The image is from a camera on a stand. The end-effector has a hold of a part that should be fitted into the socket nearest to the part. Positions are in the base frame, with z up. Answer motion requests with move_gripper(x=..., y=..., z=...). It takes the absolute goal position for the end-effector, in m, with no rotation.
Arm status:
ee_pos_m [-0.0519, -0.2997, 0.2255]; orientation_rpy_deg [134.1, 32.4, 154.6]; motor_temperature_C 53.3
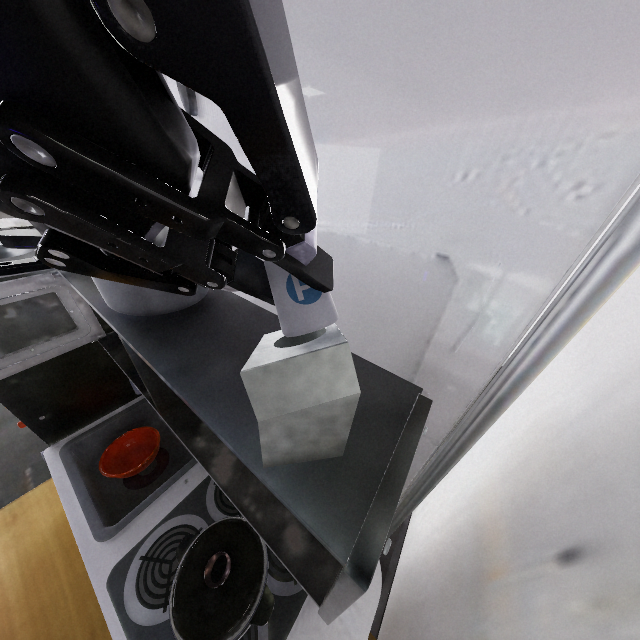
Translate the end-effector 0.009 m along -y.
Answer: move_gripper(x=-0.0519, y=-0.3087, z=0.2255)
